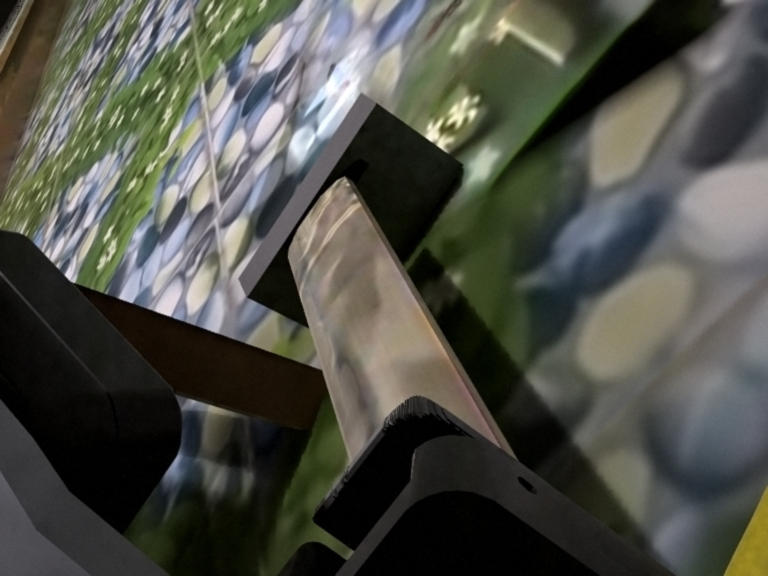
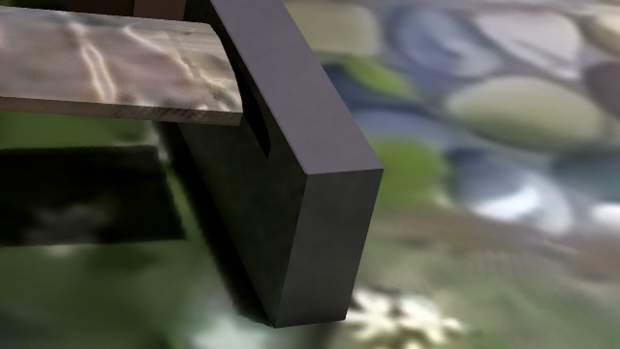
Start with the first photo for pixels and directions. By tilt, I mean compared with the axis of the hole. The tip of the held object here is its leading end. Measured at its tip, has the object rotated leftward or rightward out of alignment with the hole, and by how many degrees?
Rightward, 6.9°

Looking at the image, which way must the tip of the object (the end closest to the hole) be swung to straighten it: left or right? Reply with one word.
left

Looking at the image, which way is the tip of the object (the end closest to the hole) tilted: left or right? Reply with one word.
right

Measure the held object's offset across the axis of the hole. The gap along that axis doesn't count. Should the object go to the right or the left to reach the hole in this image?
The right

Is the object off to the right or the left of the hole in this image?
The left

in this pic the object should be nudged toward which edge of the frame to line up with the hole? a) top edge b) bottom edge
a

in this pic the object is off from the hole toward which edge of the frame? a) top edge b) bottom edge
b

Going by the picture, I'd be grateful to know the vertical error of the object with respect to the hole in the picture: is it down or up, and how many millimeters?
Down, 5.3 mm
